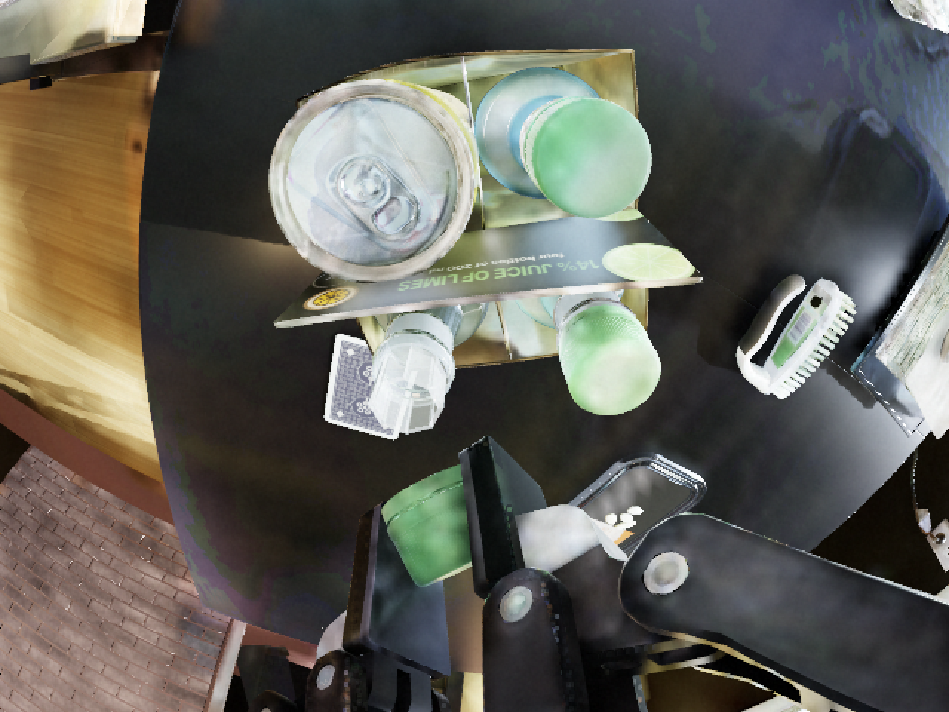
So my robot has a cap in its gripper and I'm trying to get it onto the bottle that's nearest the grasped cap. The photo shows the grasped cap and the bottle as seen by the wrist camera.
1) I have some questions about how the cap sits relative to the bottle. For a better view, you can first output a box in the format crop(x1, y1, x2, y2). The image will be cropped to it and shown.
crop(250, 350, 580, 680)
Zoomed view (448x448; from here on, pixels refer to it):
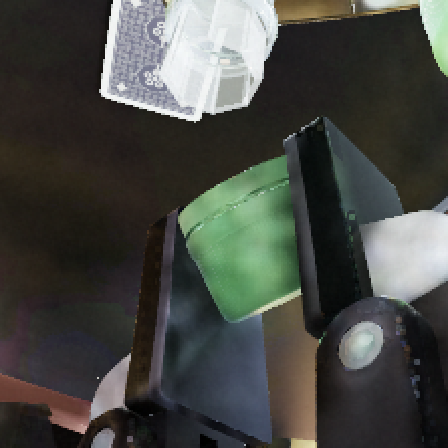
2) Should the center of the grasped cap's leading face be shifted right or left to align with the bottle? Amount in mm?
left, 9.6 mm
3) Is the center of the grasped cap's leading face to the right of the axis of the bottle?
yes
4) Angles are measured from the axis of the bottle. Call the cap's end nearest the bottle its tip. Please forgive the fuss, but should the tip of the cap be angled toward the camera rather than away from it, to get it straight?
No
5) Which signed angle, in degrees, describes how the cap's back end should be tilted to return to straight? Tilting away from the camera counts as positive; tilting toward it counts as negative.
-20.6°
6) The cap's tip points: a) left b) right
a
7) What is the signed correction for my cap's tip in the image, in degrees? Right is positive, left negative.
32.4°
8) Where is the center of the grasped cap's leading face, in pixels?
[247, 190]
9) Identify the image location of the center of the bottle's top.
[210, 76]
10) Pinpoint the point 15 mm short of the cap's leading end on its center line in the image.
[289, 271]
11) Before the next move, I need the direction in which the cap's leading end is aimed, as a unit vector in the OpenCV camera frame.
[-0.46, -0.77, 0.44]
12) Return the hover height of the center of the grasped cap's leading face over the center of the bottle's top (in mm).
28.0 mm
